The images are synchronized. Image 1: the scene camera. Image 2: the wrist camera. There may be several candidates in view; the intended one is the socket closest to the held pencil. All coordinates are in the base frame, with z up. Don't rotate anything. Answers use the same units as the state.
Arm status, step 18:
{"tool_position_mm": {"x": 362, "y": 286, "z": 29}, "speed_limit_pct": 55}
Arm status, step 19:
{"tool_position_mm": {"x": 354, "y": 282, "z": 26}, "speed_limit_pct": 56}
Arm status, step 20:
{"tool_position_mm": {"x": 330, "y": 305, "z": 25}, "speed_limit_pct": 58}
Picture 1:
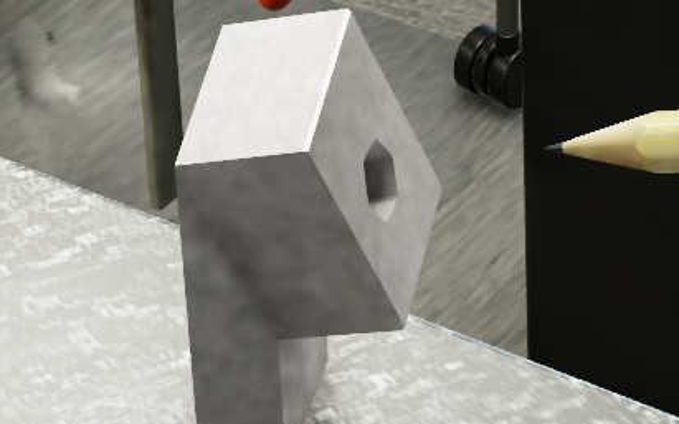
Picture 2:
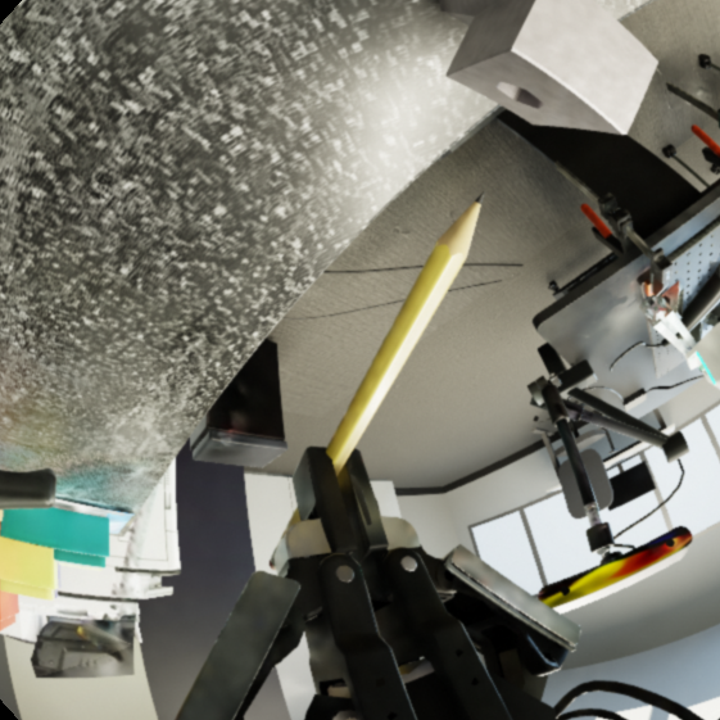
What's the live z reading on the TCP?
25

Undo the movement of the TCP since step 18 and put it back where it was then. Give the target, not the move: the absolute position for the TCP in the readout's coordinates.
{"x": 362, "y": 286, "z": 29}

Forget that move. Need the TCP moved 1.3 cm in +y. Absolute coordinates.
{"x": 330, "y": 318, "z": 25}
